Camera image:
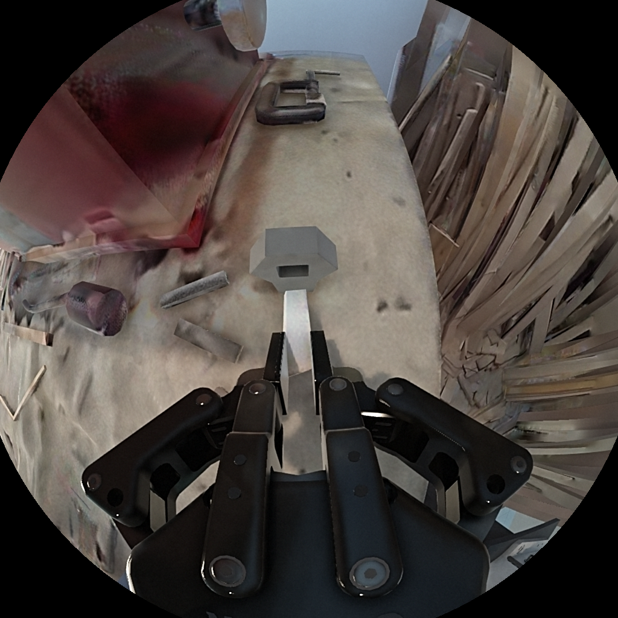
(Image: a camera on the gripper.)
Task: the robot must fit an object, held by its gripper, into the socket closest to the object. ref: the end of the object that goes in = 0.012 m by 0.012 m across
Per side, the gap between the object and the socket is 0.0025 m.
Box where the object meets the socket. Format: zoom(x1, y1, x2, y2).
zoom(220, 250, 360, 390)
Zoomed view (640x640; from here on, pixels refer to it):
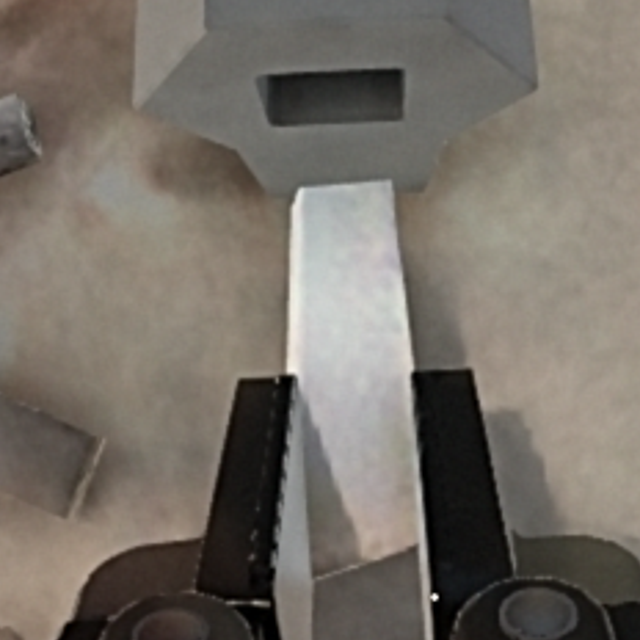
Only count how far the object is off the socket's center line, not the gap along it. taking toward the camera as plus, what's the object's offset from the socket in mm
-5.8 mm
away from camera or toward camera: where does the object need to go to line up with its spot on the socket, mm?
toward camera, 5.8 mm
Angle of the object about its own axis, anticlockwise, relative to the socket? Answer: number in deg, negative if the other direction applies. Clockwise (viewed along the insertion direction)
-10.5
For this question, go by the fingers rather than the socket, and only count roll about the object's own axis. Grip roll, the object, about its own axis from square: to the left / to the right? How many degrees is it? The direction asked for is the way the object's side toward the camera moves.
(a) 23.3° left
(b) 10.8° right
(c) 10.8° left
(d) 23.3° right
b
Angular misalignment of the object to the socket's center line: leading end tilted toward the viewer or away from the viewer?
Toward
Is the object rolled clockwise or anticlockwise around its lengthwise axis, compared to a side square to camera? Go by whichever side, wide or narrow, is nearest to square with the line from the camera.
Clockwise
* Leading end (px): (340, 191)
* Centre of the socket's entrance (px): (334, 99)
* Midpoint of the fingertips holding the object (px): (358, 449)
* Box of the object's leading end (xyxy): [290, 177, 393, 203]
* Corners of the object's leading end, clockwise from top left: (300, 178), (393, 177), (375, 202), (290, 203)
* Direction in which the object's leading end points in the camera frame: [-0.06, -0.98, 0.17]
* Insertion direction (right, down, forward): [-0.05, -0.98, 0.20]
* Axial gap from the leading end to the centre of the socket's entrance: 9.5 mm
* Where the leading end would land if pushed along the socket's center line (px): (337, 116)
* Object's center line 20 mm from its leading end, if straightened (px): (346, 358)
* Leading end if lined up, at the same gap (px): (337, 176)
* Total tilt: 2.0°
